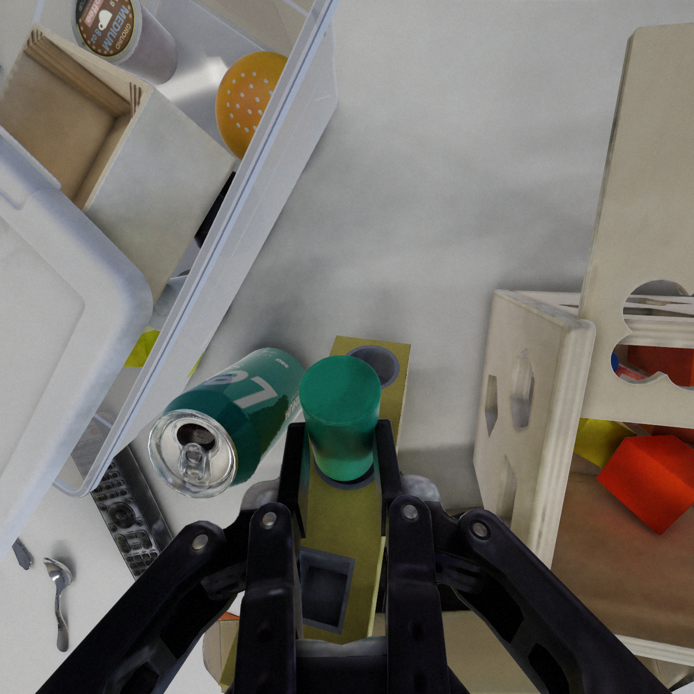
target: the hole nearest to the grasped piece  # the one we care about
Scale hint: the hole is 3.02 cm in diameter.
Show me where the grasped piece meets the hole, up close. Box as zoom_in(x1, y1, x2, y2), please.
zoom_in(220, 340, 440, 560)
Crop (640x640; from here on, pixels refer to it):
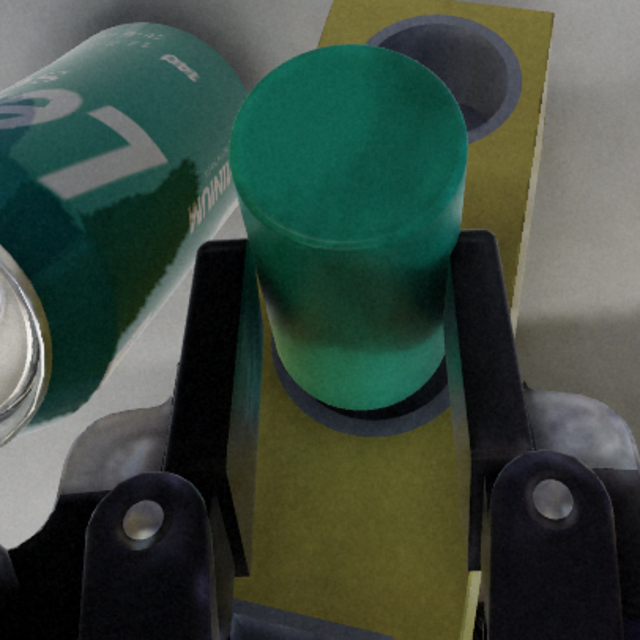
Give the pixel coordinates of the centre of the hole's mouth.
(375, 332)
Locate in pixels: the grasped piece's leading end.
(362, 322)
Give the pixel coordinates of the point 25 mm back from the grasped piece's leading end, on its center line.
(356, 258)
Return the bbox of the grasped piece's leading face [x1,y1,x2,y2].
[274, 241, 450, 412]
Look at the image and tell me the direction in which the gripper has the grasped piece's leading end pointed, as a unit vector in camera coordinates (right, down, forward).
[0.03, 0.61, 0.79]
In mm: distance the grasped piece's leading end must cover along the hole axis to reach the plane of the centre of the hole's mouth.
5.0 mm
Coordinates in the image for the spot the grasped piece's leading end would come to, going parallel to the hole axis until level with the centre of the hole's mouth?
(364, 336)
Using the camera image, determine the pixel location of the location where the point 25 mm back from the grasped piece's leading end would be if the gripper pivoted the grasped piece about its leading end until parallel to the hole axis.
(350, 245)
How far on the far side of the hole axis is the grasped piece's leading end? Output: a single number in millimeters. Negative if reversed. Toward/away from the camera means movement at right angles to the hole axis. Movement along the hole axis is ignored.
-0.4
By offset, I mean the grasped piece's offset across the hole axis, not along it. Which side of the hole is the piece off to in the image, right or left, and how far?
Left, 1.9 mm
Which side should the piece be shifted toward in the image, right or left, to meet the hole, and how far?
Right, 1.9 mm
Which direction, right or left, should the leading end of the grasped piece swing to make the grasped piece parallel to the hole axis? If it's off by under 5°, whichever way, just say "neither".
neither
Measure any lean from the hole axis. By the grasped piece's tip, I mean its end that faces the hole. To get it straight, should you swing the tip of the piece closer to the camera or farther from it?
closer
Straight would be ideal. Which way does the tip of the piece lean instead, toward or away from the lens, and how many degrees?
Away from the lens, 5°
